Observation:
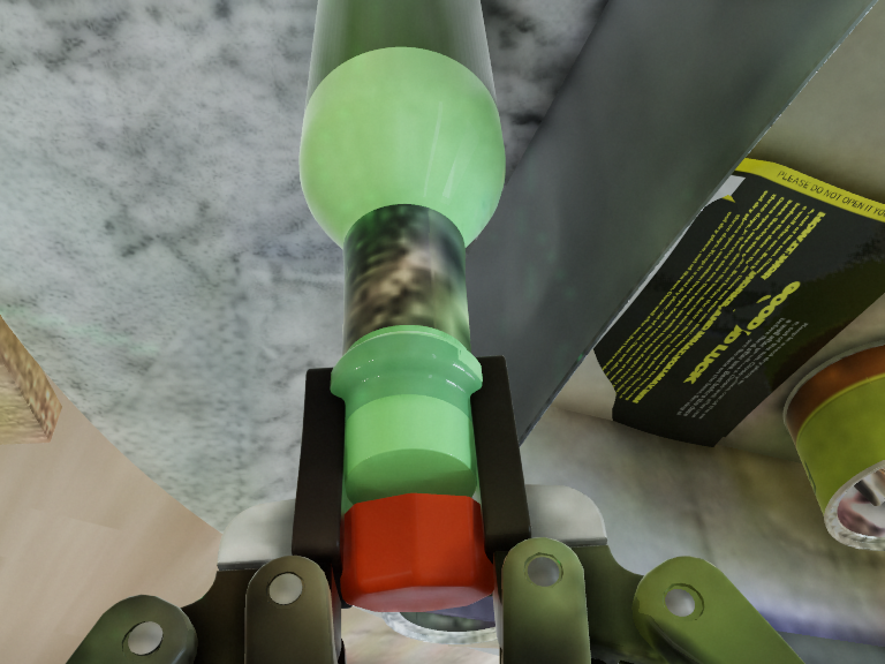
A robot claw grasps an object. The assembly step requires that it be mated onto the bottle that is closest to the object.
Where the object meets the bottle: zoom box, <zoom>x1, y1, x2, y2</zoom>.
<zoom>320, 420, 560, 660</zoom>
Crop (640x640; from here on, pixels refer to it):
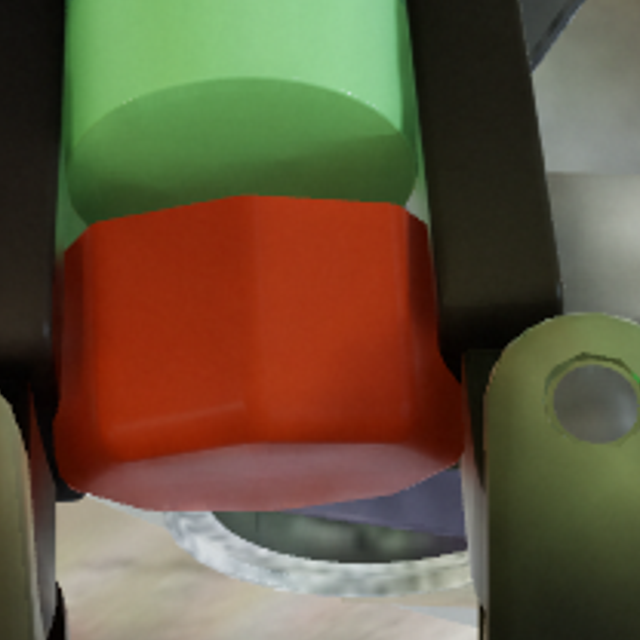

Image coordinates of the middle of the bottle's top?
[241, 181]

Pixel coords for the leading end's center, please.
[251, 253]

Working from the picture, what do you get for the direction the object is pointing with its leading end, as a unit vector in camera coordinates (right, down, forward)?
[-0.07, -0.88, 0.47]

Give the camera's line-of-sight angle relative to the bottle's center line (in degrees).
57°

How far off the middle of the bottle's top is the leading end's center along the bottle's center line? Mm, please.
3.7 mm

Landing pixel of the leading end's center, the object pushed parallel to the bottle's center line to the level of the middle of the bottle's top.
[250, 202]

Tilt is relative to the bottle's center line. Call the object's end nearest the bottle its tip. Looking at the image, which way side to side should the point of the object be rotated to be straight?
Right

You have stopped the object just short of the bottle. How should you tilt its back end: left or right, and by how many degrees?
Left, 2°

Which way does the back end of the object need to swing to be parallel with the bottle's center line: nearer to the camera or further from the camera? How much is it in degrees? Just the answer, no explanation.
Nearer, 16°

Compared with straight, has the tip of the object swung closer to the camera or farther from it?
closer

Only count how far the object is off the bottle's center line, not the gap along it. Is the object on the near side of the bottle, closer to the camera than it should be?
No
